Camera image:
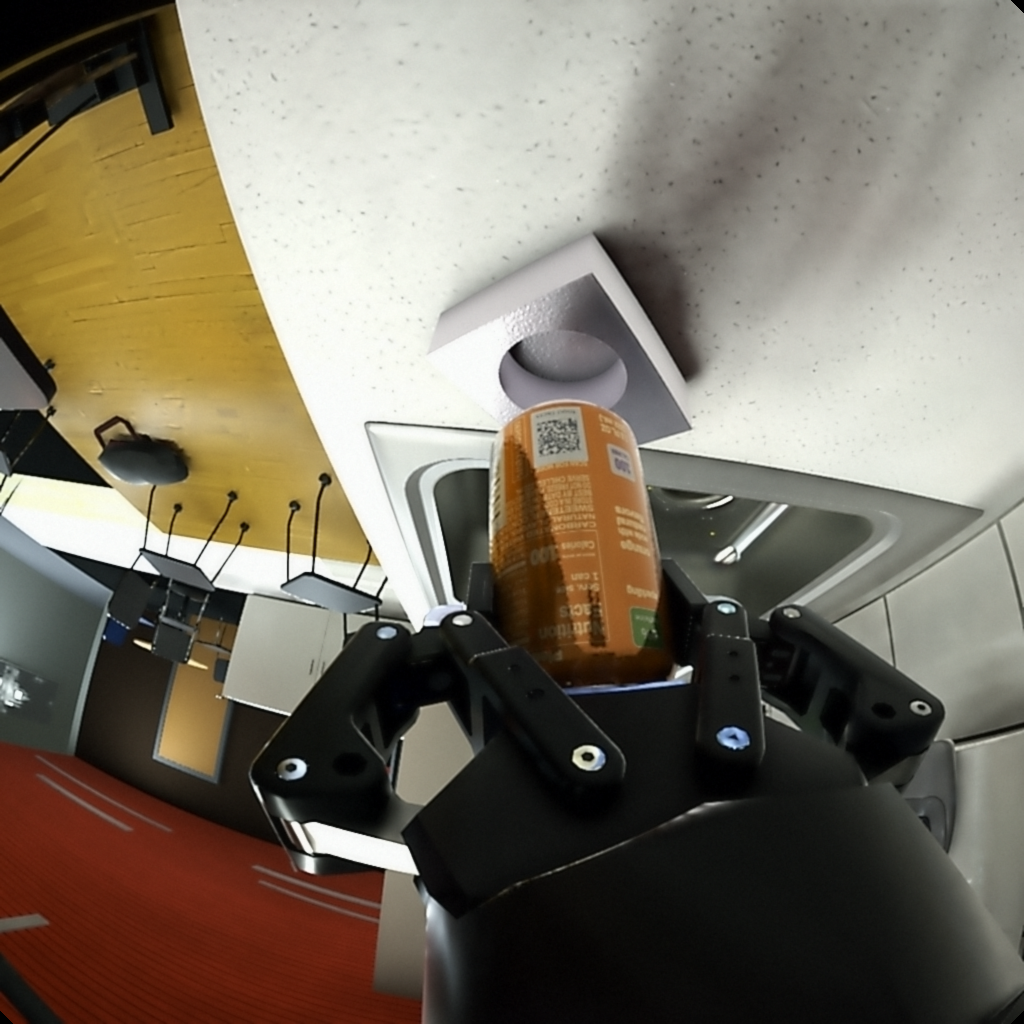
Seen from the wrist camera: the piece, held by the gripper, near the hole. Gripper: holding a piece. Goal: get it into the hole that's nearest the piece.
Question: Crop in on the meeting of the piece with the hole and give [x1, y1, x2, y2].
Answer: [420, 210, 970, 760]
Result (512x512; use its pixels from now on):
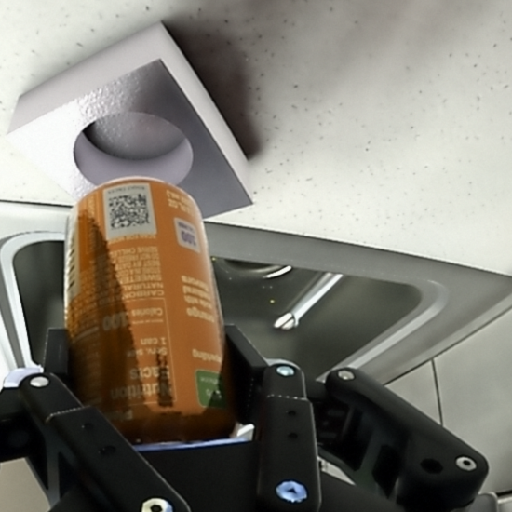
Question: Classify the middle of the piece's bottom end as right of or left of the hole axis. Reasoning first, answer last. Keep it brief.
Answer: Leading end at [131, 213], hole at [132, 157]
Gap along the axis ≈ 45.3 mm
Pushed straight in, it lands at [136, 140]
Its miss has a component of 2.6 px right
Scale that way ≈ 2.01 px/mm
Offset = 2.6 / 2.01 = 1.3 mm
Final answer: Right
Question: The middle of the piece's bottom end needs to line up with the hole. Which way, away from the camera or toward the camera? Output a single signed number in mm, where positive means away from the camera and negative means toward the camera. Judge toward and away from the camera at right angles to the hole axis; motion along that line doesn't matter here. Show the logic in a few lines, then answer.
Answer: Leading end at [131, 213], hole at [132, 157]
Gap along the axis ≈ 45.3 mm
Pushed straight in, it lands at [136, 140]
Its miss has a component of 17.3 px toward the camera
Scale that way ≈ 1.42 px/mm
Offset = 17.3 / 1.42 = 12.2 mm
Final answer: 12.2
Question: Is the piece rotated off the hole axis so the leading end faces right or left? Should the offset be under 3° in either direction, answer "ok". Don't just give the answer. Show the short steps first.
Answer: Leading end at [131, 213]
50 mm back along its center line: [143, 318]
If it were straight, that would be at [124, 320]
The difference has a component of 18.2 px right
At about 2.71 px/mm, that's 18.2 / 2.71 = 6.7 mm
Its back end leans asin(6.7 / 50) = 8° that way, so its leading end points left
Final answer: Left
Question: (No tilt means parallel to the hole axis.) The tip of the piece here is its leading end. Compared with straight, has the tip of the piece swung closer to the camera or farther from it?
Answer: farther
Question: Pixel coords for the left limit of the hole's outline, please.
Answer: [72, 154]
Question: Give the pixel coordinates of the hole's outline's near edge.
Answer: [134, 112]
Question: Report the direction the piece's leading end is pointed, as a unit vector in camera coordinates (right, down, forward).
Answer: [-0.03, -0.85, 0.53]
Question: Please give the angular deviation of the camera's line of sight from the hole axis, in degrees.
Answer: 45°
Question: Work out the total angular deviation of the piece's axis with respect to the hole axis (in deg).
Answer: 8°
